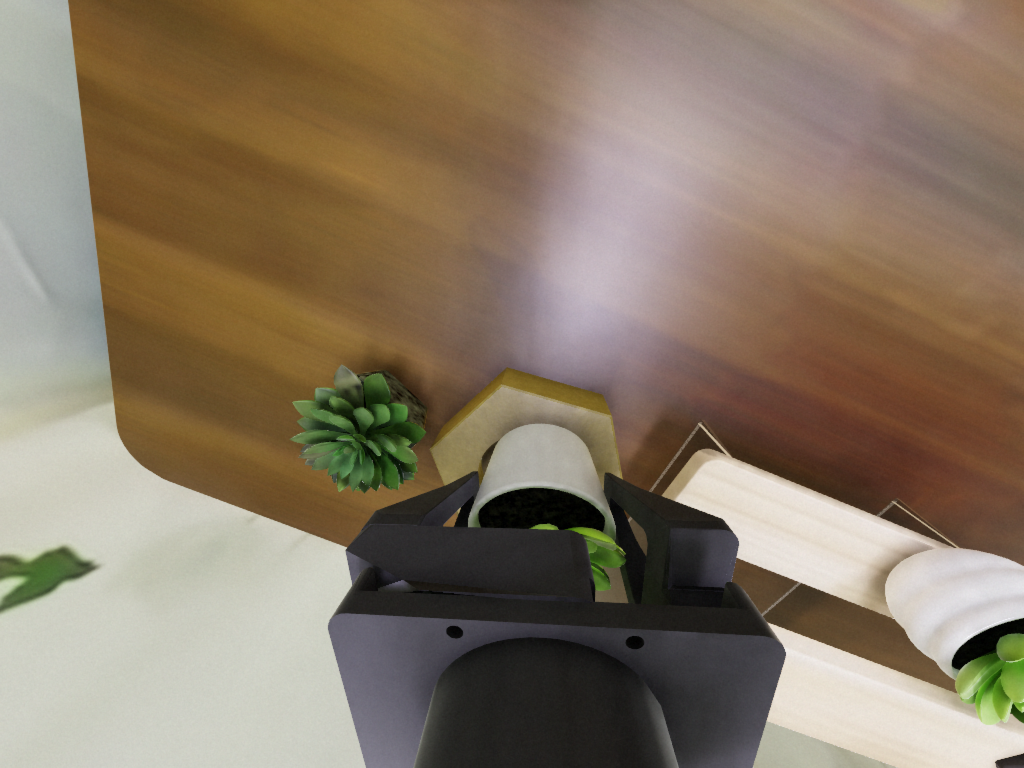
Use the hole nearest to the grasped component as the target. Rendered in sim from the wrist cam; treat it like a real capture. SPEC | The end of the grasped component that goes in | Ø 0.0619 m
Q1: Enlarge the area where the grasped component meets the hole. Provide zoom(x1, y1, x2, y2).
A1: zoom(430, 350, 640, 560)
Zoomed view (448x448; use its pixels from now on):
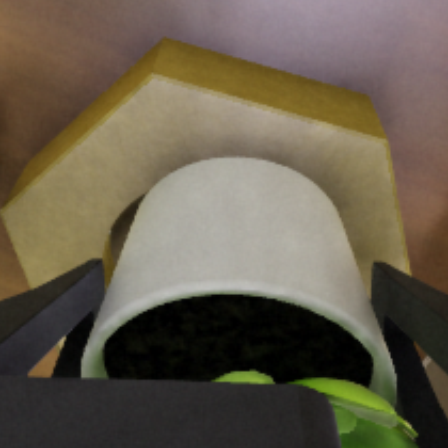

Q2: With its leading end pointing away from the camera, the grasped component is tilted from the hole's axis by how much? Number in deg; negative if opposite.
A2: -8

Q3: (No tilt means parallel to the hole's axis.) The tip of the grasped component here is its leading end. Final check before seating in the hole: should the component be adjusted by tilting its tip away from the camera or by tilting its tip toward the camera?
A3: It should be adjusted by tilting its tip 8° away from the camera.

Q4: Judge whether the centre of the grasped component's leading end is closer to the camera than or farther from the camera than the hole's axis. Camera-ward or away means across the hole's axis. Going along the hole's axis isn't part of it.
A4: Closer

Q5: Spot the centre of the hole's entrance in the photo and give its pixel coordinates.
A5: (210, 272)

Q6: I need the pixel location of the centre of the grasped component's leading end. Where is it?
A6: (236, 236)

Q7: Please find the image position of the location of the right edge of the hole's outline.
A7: (321, 280)

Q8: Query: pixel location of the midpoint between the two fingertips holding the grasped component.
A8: (235, 281)

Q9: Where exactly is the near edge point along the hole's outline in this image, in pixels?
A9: (214, 177)

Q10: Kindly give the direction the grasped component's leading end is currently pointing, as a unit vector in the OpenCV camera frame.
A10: [0.09, -0.49, 0.87]

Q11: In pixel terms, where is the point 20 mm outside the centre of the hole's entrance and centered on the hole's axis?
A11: (207, 319)

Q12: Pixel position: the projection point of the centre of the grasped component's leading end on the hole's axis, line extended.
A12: (209, 284)

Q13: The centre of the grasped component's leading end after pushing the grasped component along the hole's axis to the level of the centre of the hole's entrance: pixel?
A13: (236, 225)
